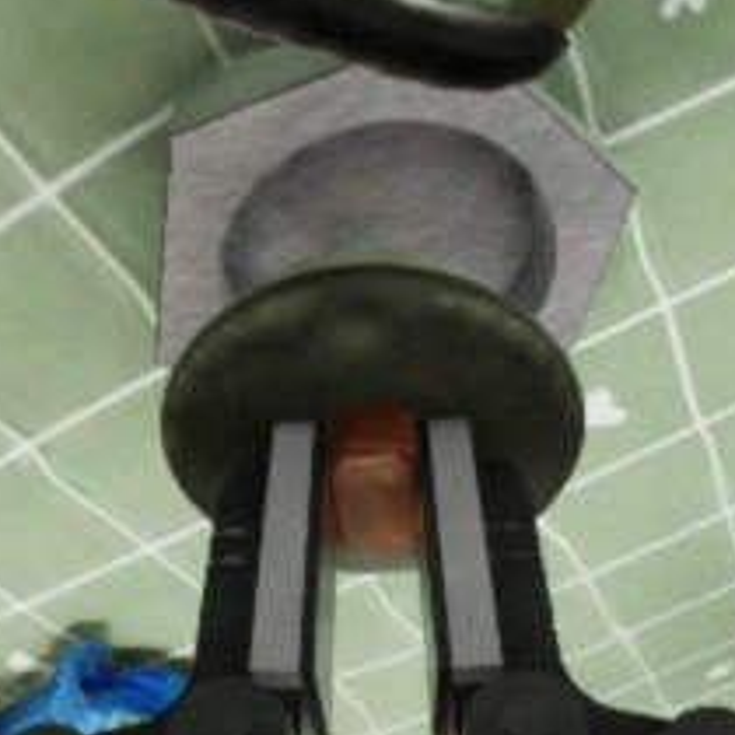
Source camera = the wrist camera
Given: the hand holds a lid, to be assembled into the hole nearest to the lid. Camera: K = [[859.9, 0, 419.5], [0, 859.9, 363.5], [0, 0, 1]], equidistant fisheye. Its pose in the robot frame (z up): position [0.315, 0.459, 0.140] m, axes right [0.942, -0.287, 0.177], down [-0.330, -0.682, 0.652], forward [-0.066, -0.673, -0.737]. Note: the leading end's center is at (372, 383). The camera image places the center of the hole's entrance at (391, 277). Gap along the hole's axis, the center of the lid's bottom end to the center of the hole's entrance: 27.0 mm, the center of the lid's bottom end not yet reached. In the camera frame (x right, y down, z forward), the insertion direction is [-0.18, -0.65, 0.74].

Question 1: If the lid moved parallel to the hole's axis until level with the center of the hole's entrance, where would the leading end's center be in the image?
(351, 278)
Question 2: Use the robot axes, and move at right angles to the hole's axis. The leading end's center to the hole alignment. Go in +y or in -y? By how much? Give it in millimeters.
-y, 2.8 mm
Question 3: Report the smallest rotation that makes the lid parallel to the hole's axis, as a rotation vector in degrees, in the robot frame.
[2, 7, 0]
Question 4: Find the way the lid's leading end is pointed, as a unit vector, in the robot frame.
[0.13, -0.03, -0.99]
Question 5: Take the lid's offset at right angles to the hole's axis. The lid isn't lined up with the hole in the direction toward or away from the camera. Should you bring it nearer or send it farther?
Farther
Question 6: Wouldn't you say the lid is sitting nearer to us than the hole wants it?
Yes
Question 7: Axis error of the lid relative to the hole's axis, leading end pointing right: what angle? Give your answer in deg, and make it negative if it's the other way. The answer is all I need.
7
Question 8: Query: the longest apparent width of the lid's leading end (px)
329 px
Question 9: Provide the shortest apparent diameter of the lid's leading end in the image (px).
242 px
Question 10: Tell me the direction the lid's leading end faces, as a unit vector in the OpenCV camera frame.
[-0.05, -0.67, 0.75]
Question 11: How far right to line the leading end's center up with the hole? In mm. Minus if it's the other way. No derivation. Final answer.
6.8
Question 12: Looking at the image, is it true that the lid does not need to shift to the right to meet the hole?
No
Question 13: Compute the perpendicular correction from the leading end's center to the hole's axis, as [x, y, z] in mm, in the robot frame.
[6.5, -2.8, 0.0]
